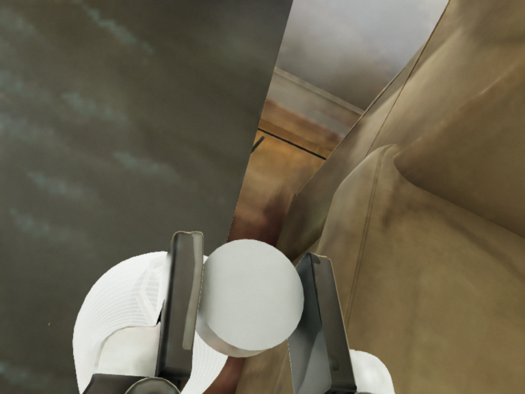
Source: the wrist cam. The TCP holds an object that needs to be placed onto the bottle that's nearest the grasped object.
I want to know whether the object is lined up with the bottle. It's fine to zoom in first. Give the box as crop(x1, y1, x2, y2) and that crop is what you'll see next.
crop(130, 104, 420, 394)
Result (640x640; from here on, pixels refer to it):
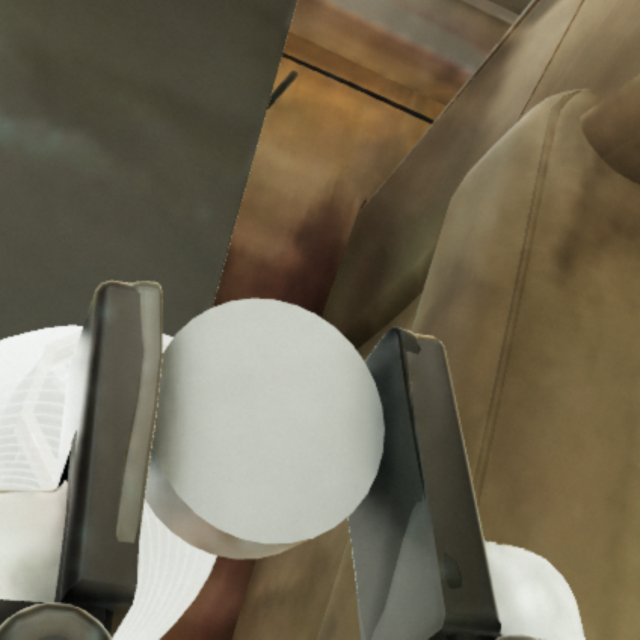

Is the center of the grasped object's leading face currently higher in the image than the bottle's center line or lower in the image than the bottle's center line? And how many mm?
Lower, 4 mm

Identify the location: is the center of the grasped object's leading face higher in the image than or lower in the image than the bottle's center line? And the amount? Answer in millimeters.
Lower, 4 mm

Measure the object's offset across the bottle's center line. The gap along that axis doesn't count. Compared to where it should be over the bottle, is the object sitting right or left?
right

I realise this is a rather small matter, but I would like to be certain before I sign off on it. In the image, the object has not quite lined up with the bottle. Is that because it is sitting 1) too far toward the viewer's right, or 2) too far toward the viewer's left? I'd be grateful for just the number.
1

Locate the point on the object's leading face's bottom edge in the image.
(238, 559)

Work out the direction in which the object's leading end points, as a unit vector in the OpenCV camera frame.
[-0.33, 0.45, 0.83]

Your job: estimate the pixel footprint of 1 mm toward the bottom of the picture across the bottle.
7.6

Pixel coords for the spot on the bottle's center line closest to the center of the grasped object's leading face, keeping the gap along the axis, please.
(123, 399)

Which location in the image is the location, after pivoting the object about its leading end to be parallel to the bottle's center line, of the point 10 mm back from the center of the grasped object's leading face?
(266, 417)

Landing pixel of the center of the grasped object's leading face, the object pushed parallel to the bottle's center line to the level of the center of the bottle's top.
(235, 444)
